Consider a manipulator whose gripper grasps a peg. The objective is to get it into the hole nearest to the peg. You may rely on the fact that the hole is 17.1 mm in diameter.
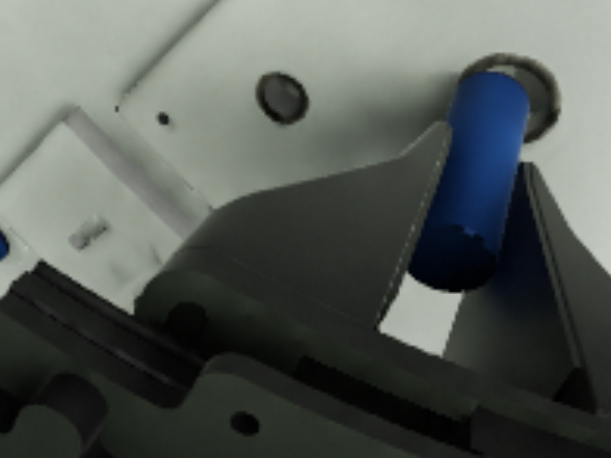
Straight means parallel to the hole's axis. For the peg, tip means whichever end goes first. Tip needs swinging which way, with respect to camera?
Away from the camera.
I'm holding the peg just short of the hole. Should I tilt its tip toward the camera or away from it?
Away from the camera.
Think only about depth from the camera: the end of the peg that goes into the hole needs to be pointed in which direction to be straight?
Away from the camera
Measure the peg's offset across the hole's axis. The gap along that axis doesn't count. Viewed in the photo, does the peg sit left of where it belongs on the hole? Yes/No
Yes
